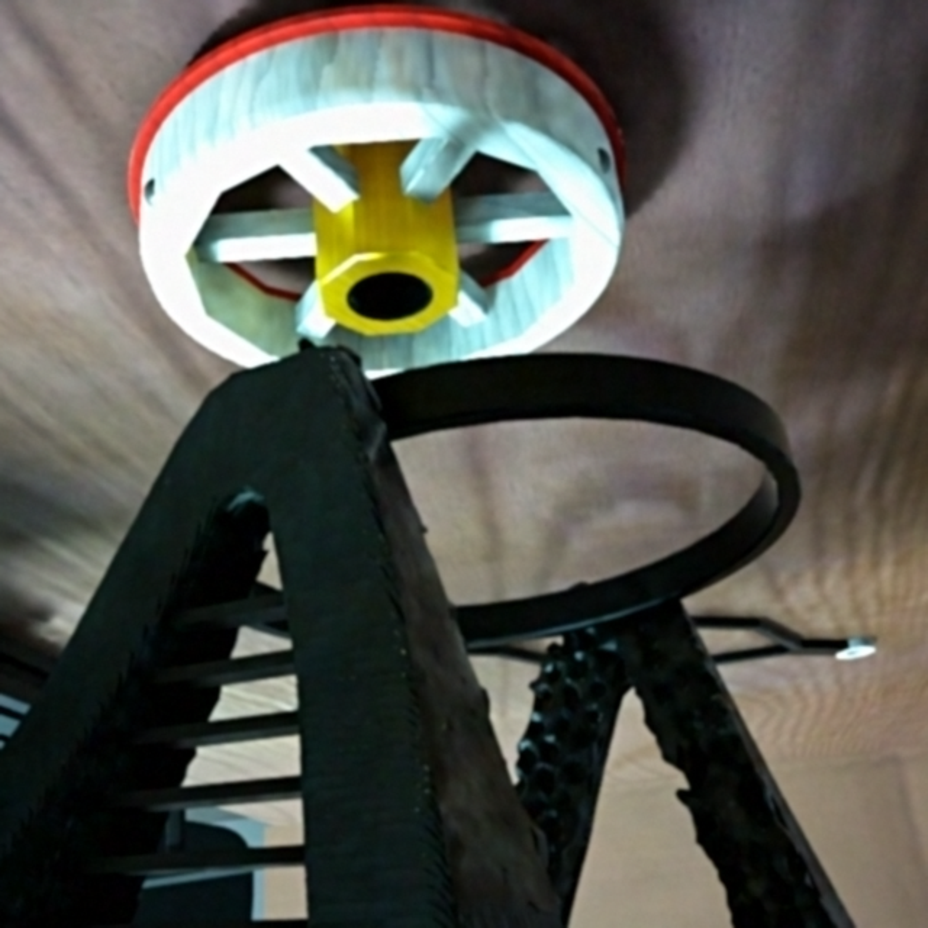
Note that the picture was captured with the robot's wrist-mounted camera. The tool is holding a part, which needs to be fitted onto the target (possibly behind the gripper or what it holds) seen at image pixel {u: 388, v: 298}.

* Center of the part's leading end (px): (488, 511)
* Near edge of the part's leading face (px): (487, 354)
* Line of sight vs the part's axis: 67 degrees
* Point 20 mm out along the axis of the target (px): (398, 427)
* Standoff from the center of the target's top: 34 mm
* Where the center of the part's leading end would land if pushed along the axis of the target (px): (462, 276)

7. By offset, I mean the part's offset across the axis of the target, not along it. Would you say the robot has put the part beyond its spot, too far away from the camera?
No

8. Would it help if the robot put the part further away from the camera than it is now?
Yes

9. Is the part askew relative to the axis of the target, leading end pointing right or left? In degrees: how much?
Left, 1 degree

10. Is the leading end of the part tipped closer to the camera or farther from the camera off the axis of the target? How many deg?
Farther, 1 degree

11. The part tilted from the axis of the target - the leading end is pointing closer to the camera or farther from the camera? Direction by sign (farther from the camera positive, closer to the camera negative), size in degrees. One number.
1
